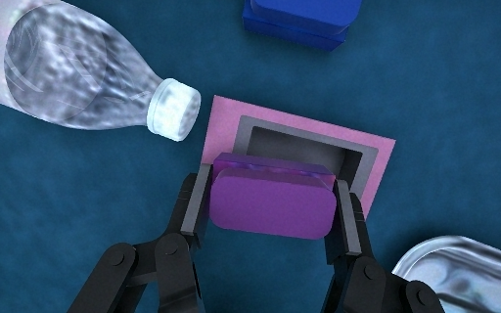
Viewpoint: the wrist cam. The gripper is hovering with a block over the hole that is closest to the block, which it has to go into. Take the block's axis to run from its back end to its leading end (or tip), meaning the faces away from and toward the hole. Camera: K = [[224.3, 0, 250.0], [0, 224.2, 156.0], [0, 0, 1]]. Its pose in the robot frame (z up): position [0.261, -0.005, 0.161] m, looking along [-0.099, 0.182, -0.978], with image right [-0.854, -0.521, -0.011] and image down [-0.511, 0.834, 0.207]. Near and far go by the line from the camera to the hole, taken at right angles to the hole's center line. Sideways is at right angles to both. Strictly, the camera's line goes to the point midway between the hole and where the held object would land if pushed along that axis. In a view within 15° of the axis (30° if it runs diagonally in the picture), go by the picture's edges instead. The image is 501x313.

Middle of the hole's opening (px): (300, 168)
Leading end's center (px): (268, 182)
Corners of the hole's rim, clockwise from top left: (253, 125), (363, 152), (343, 207), (239, 183)
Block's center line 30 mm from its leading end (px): (272, 203)
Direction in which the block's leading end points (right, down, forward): [0.02, -0.21, 0.98]
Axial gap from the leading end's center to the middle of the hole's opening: 2.6 mm
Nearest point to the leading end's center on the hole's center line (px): (301, 169)
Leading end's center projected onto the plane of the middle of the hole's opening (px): (268, 181)
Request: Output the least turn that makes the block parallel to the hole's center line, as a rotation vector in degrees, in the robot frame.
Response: [1, 0, 0]
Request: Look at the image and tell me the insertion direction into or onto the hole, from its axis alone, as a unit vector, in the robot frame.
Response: [0.00, 0.00, -1.00]
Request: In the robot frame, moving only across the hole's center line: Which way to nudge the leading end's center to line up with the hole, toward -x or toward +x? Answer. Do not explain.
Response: -x
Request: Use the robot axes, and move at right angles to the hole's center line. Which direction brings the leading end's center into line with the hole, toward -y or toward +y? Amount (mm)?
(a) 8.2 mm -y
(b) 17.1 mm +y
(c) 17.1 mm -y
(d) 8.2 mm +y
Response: c
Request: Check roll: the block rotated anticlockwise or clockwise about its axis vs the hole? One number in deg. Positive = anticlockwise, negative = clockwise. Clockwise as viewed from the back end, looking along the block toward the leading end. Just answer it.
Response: +6
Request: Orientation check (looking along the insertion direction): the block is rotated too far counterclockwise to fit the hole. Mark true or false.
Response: True
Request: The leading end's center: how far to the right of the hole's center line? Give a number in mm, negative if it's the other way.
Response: -20.7
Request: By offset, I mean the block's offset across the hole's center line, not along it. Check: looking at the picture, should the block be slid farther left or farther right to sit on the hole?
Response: Farther right
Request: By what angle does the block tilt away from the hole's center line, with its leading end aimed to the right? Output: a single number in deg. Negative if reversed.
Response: +1
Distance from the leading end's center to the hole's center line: 20.7 mm
